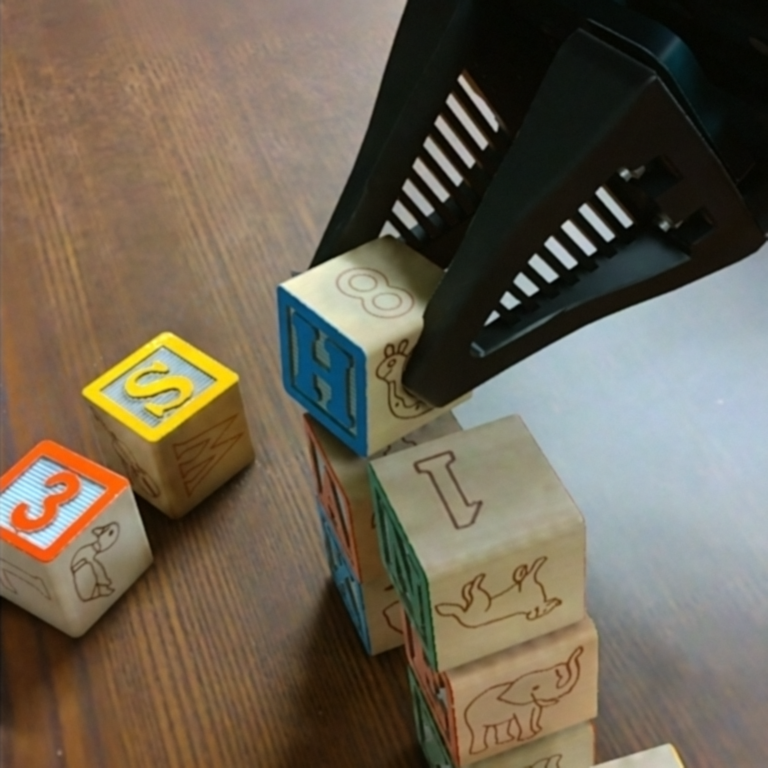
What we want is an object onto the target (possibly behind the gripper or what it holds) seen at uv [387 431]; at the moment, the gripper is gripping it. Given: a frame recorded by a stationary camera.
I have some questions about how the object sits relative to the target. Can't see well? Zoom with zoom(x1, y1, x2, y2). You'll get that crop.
zoom(140, 240, 460, 560)
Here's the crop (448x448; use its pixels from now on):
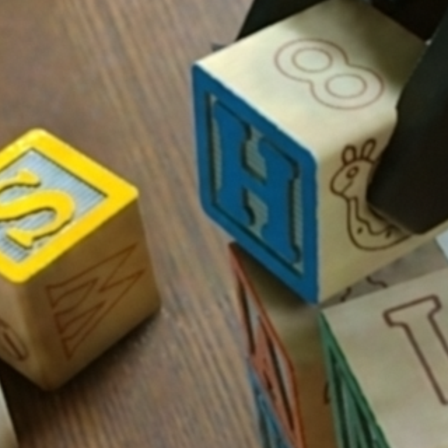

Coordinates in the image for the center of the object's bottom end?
(332, 218)

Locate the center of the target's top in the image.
(346, 267)

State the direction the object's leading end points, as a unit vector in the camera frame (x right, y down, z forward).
[0.00, 0.76, 0.65]

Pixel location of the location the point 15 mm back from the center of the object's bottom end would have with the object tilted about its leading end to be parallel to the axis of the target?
(322, 147)

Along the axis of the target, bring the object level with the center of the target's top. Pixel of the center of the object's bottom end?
(333, 232)

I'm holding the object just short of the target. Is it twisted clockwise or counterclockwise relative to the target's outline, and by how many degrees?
Counterclockwise, 18 degrees.

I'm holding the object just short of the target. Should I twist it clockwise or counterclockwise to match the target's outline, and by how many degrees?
Clockwise, 18 degrees.

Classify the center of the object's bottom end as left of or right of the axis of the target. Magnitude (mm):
1.3 mm left

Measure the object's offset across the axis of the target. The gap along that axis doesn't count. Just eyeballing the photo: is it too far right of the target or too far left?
It's too far left.

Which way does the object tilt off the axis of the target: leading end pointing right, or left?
left

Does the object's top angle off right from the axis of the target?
yes

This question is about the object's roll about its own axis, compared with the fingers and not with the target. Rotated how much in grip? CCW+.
+5°

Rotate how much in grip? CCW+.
-5°

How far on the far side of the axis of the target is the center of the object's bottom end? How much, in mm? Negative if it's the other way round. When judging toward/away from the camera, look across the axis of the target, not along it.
8.1

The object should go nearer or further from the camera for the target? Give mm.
Nearer, 8.1 mm.

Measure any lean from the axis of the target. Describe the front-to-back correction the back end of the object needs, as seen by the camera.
Leaning toward the camera

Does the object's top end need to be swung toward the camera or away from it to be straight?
The top end needs to be swung toward the camera.

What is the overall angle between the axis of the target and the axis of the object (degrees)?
6
